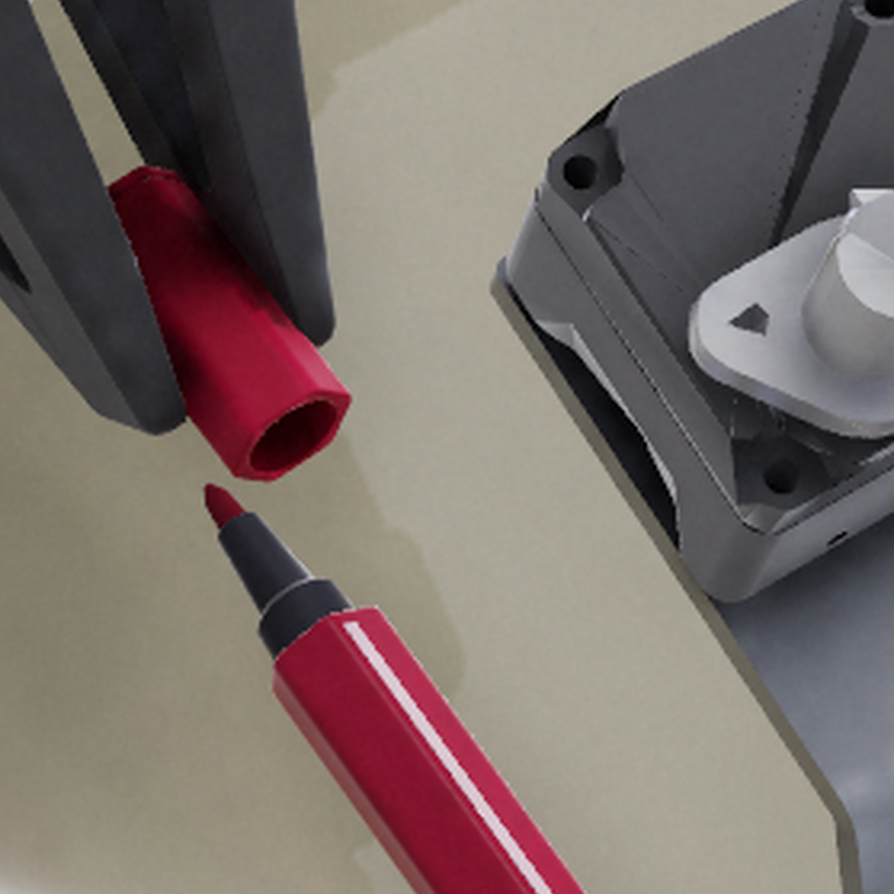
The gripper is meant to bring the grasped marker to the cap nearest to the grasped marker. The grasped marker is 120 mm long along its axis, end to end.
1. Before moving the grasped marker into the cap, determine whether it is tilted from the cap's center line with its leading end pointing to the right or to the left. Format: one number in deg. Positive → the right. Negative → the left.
1
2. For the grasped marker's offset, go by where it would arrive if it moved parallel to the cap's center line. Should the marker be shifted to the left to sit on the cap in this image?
No
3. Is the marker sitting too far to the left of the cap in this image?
Yes
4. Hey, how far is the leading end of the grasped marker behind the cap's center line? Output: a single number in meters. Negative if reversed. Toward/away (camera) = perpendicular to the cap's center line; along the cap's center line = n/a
-0.0058
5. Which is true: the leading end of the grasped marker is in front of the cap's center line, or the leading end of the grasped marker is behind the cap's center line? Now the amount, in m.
0.0058 m in front
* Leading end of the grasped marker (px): (206, 484)
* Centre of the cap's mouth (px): (293, 437)
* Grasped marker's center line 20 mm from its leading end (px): (340, 671)
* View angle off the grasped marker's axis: 65 degrees
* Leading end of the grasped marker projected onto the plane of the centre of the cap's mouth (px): (196, 471)
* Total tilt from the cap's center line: 1 degree
